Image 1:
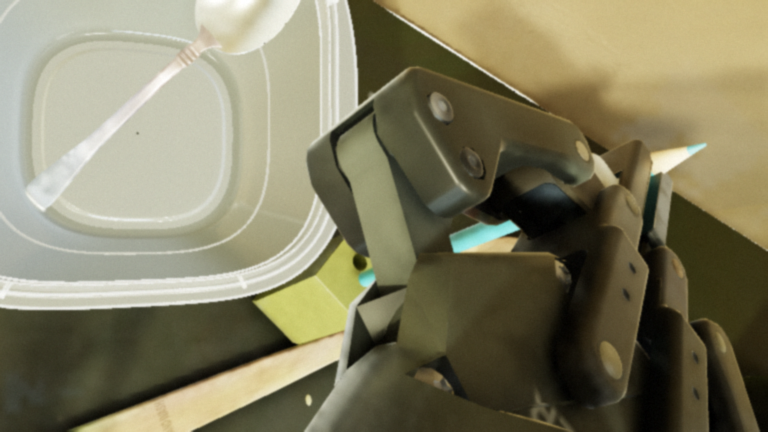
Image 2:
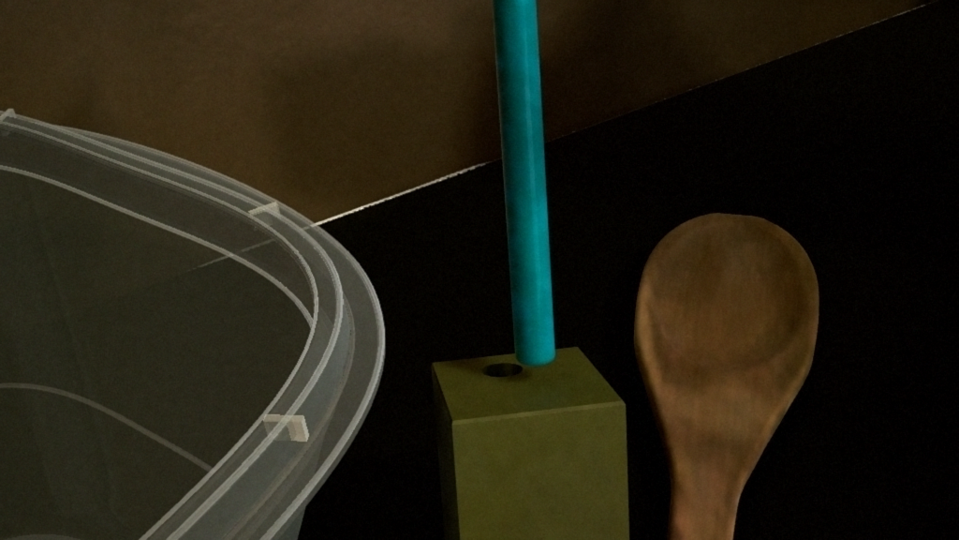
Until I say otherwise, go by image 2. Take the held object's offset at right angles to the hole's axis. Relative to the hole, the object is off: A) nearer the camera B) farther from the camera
A
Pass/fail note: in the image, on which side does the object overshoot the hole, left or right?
Right
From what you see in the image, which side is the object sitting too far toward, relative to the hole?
The right
